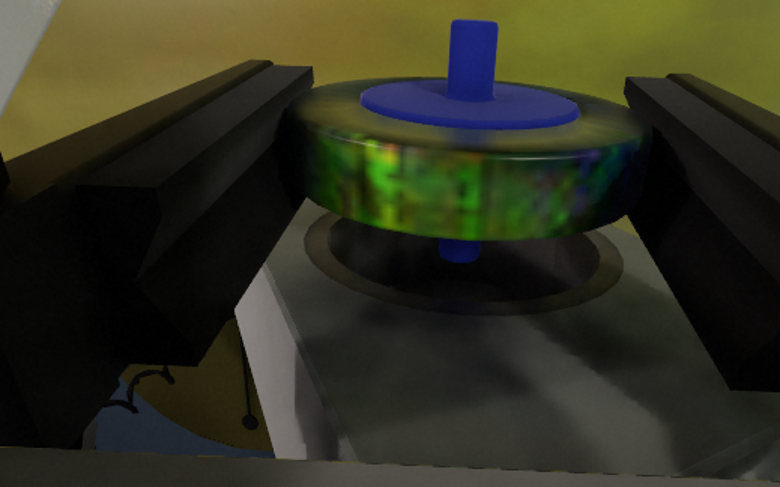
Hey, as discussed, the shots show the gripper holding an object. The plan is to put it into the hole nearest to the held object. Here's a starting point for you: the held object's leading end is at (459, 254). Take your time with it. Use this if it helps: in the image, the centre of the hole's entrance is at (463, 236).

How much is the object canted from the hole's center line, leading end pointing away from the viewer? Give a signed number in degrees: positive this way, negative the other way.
+4
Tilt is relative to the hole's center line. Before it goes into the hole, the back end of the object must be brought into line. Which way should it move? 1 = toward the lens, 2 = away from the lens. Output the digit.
2
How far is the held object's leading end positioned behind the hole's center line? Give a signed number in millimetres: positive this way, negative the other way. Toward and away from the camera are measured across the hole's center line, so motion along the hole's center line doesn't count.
-19.6
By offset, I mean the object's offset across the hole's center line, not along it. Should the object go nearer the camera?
No
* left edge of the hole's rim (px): (331, 226)
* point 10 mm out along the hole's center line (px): (466, 195)
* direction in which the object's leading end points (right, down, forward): [-0.05, 0.94, 0.34]
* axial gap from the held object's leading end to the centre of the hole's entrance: 3.9 mm
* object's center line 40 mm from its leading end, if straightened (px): (476, 40)
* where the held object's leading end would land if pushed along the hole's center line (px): (457, 273)
